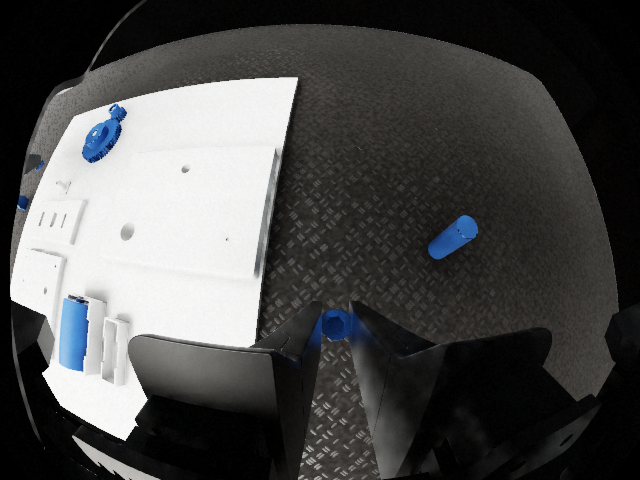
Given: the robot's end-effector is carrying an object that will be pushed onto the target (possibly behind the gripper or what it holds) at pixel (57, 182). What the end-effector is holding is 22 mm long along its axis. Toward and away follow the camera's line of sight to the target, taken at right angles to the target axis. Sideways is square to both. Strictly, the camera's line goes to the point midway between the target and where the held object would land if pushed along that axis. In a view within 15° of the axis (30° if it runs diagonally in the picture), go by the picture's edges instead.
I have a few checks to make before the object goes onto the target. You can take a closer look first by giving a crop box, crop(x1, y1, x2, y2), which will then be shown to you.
crop(0, 120, 100, 220)
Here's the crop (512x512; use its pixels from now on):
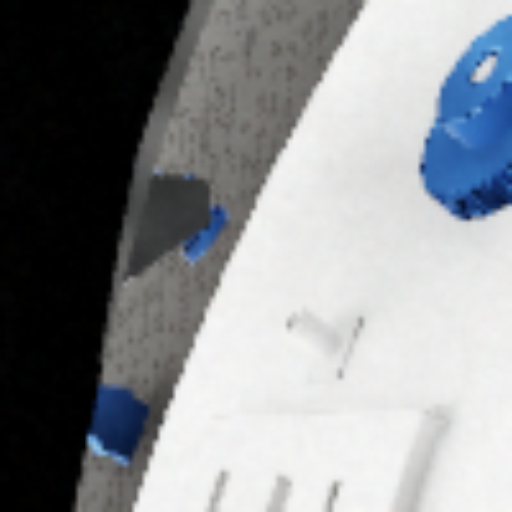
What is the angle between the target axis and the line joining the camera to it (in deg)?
65
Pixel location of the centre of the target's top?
[293, 319]
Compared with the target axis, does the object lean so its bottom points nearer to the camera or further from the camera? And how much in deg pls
9° nearer
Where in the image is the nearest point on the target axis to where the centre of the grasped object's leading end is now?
[207, 256]
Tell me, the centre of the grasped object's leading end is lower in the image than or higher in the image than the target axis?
Higher
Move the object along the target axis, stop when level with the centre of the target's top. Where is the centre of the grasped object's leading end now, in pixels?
[293, 301]
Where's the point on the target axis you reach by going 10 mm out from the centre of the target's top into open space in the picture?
[266, 299]
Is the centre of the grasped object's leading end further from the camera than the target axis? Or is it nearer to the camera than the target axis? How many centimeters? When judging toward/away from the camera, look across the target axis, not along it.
Hard to tell from this view: somewhere between 0.40 cm nearer and 1.10 cm further. I'd look again from closer, or from another side.
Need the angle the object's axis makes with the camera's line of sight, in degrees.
79
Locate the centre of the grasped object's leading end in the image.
[210, 238]
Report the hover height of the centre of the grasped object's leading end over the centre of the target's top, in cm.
3.14
